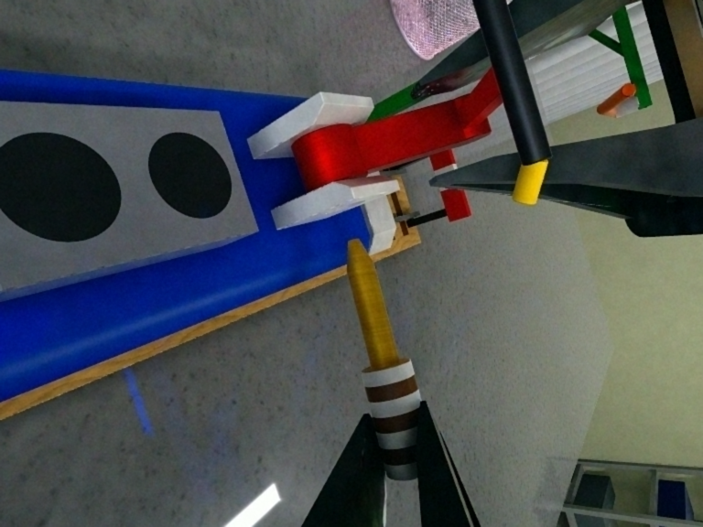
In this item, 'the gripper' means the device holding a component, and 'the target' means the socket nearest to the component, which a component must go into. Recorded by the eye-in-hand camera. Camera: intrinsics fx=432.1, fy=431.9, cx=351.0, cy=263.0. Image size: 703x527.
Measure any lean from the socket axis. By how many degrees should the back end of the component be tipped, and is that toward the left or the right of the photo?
2°, toward the right.
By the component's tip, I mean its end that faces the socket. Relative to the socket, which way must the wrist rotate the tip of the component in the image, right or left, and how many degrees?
Left, 2 degrees
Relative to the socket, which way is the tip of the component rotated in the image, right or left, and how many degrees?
Right, 2 degrees
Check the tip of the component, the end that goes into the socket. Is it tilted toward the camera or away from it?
Away from it
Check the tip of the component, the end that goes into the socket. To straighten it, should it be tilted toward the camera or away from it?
Toward the camera
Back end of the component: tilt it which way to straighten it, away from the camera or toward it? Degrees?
Away from the camera, 11°
